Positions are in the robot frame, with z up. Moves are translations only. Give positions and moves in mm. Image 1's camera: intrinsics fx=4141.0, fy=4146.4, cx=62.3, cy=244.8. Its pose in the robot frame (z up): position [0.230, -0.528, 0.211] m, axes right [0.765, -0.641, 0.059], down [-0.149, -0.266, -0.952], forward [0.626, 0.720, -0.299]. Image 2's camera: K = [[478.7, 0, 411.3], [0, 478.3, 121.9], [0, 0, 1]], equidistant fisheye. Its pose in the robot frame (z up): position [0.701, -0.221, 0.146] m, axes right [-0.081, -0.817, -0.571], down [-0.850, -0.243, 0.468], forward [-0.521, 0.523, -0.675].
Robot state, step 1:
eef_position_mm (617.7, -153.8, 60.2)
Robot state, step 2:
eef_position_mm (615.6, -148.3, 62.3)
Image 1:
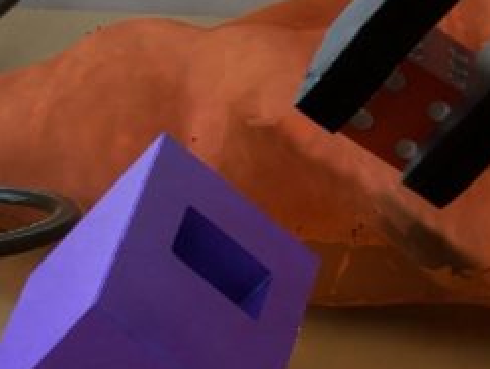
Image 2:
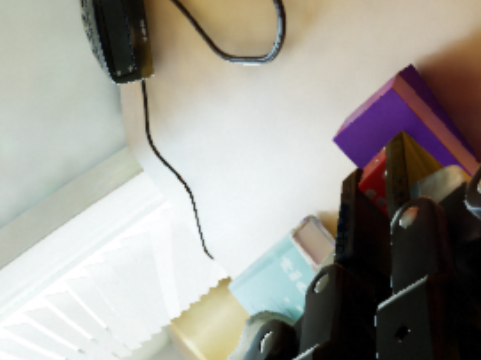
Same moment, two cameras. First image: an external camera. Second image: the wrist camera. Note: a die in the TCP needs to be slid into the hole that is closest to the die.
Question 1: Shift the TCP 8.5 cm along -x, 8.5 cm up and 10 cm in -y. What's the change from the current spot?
(-85.0, -100.0, 85.0)

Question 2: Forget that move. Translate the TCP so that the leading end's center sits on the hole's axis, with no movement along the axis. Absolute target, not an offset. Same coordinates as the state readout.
(610.1, -149.8, 63.3)
